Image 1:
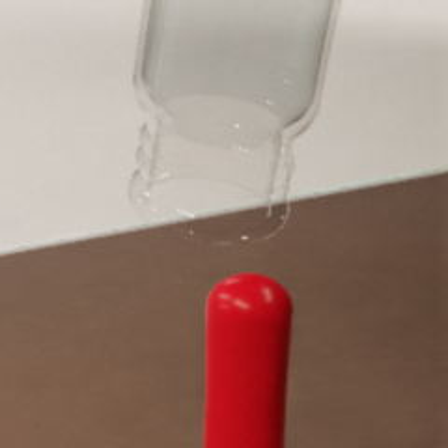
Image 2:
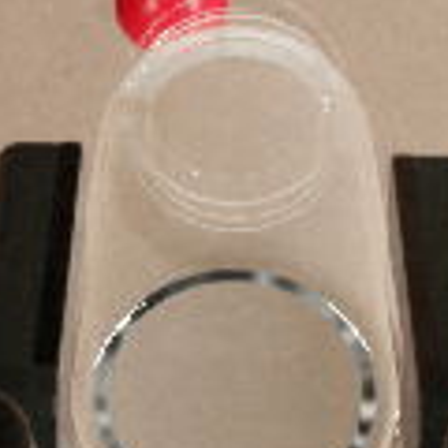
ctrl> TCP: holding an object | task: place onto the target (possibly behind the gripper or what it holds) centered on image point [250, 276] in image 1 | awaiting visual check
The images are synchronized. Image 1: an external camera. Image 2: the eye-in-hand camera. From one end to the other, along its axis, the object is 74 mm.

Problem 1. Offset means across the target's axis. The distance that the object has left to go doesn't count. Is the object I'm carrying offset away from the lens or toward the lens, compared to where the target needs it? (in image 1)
It's offset toward the lens.

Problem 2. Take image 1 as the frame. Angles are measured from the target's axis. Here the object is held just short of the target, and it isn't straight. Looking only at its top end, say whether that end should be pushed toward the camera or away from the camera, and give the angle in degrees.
Away from the camera, 10°

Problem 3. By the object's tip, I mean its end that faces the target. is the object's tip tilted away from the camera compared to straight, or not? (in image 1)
yes

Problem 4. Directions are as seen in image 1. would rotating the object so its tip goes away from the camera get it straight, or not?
no

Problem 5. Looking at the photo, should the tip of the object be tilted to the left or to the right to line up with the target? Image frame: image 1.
To the right.

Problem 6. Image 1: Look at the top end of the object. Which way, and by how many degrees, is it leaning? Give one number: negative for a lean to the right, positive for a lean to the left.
-7°

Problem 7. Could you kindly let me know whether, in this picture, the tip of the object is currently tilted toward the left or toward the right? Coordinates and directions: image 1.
The tip is tilted toward the left.

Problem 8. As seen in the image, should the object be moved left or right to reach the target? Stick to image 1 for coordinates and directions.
Right

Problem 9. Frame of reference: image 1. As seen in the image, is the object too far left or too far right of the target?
Too far left
